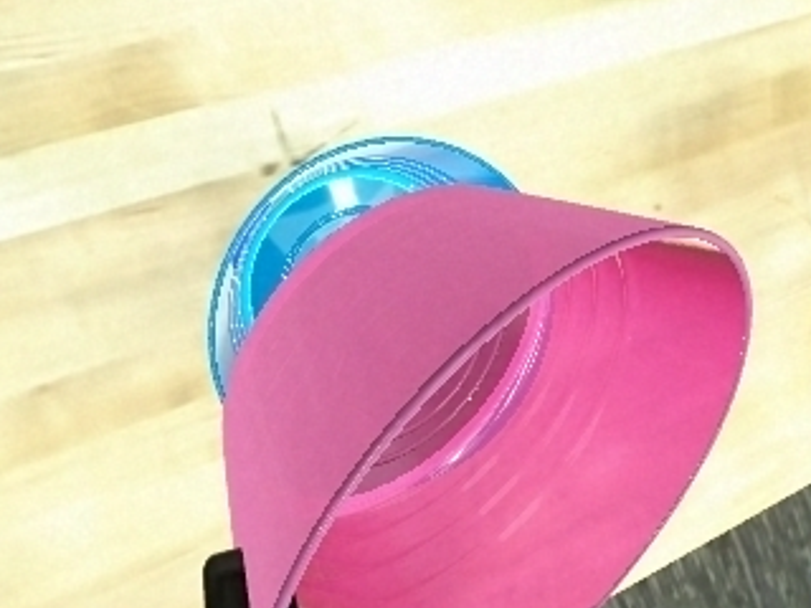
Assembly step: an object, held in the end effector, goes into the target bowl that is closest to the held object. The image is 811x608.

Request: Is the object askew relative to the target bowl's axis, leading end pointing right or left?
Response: left
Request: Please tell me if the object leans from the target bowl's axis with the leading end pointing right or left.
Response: left
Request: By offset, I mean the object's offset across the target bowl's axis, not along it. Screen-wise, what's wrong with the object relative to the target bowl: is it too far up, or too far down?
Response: It's too far up on the screen.
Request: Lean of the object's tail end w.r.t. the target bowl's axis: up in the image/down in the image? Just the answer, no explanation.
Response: down
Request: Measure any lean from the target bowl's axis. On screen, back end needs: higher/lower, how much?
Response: Higher, 16°
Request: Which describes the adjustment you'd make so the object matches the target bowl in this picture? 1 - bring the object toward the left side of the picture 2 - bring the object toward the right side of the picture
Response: 2
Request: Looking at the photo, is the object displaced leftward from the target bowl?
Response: Yes
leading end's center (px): [404, 356]
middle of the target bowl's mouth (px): [396, 321]
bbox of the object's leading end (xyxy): [221, 181, 542, 512]
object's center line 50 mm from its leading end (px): [558, 518]
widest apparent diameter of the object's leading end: 393 px
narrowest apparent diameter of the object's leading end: 242 px
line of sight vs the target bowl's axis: 29 deg
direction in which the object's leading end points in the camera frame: [-0.53, -0.38, 0.76]
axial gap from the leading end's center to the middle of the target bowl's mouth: 43.9 mm
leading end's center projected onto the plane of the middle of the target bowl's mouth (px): [353, 301]
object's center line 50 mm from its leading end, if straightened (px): [511, 471]
